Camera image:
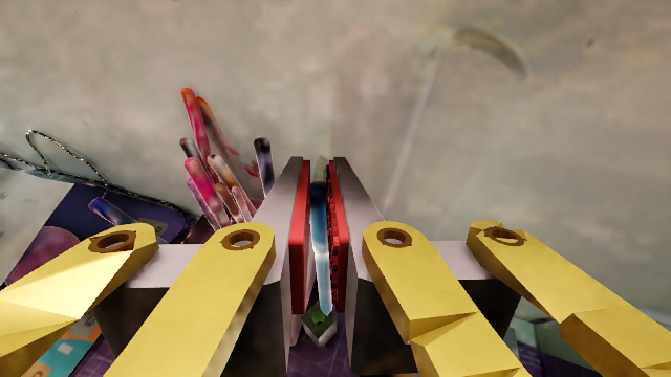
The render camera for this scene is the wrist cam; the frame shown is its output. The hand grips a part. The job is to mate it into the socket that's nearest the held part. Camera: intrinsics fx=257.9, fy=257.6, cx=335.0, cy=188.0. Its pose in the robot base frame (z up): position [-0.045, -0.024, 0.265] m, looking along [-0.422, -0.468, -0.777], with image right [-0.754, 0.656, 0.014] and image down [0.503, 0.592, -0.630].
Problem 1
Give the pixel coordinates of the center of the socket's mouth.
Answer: (318, 317)
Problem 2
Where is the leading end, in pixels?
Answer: (327, 314)
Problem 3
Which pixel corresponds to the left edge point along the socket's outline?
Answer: (311, 317)
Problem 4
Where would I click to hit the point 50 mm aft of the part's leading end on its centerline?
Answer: (324, 282)
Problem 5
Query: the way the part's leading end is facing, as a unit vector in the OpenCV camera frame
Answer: [0.00, 0.73, 0.68]
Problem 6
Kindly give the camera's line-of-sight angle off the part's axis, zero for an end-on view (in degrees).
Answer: 20.9 degrees
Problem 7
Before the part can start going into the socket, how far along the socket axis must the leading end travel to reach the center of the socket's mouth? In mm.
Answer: Unclear when looking along the axis: about 0 to 15 mm. A side view would help.
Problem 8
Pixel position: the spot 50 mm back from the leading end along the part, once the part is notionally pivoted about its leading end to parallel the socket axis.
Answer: (326, 293)
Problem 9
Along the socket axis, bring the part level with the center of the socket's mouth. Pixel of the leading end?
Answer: (327, 316)
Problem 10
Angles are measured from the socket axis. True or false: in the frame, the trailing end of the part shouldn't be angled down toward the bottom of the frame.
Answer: False
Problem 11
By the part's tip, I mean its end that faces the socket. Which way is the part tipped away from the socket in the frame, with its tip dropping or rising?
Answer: dropping
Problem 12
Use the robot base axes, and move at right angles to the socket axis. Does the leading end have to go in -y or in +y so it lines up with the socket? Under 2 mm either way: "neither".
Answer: -y
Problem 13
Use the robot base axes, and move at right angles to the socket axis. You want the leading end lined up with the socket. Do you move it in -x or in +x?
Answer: +x
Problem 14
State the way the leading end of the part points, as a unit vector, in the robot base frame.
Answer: [0.08, 0.12, -0.99]
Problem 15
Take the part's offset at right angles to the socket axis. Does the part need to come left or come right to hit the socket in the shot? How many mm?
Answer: Left, 6.6 mm
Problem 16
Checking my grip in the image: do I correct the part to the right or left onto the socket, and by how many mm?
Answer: Left, 6.6 mm
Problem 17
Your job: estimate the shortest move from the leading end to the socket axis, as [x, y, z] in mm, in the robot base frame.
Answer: [5.3, -4.0, 0.0]
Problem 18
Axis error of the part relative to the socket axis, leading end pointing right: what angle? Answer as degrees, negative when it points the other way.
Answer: 1.0
